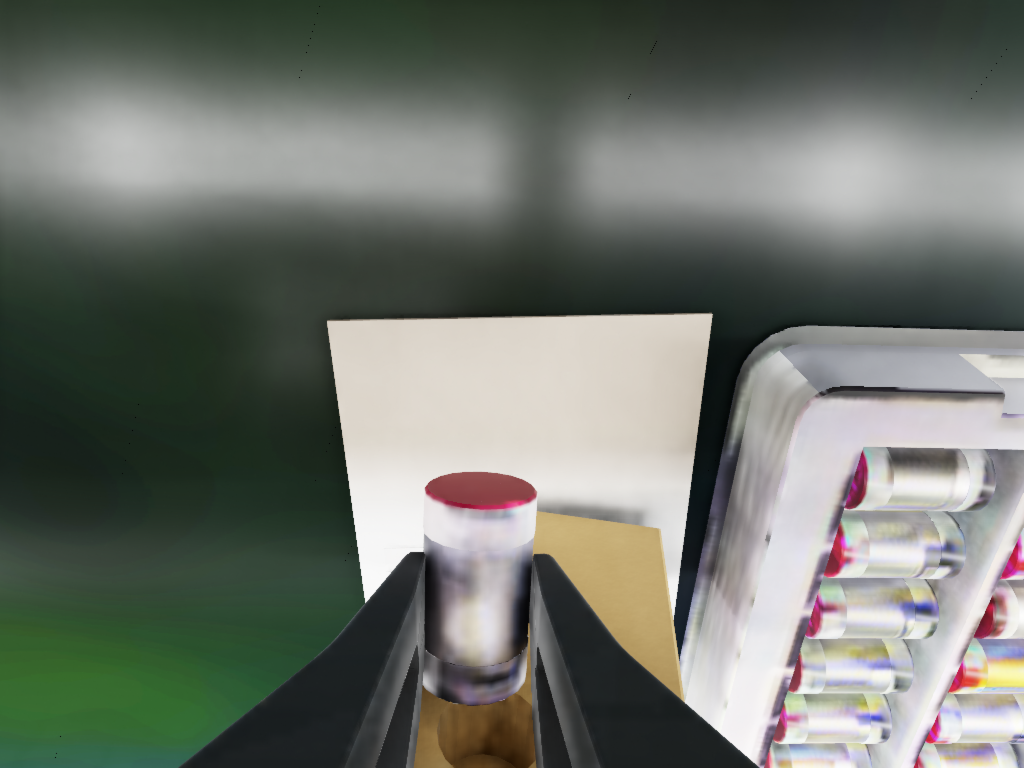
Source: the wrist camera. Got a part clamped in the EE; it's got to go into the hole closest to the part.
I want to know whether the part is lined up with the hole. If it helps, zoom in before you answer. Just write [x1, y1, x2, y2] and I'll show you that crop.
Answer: [330, 358, 740, 768]
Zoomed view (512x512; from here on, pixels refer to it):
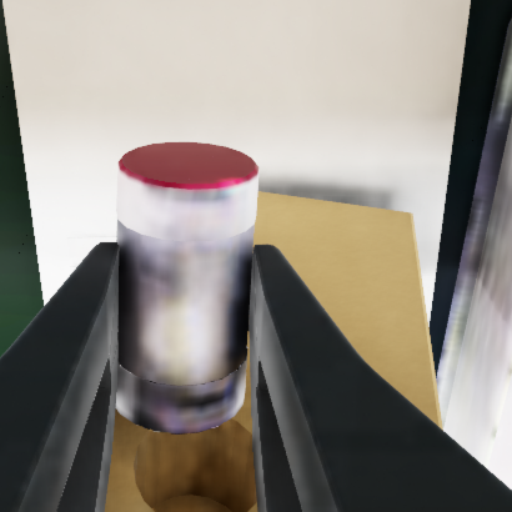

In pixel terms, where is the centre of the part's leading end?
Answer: [177, 393]

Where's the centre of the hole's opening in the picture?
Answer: [200, 465]

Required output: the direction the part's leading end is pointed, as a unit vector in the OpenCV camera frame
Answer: [-0.05, 0.99, 0.16]

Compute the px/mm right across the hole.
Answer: 6.8

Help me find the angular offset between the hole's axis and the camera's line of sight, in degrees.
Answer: 37

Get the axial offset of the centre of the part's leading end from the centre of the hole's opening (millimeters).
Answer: 14.3

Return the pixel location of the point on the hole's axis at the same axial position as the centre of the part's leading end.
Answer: [207, 396]

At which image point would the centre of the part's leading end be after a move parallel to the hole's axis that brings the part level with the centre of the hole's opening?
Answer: [172, 462]

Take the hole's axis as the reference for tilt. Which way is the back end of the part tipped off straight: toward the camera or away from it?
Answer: The back end is tipped away from the camera.

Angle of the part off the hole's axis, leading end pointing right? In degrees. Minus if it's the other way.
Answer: 2
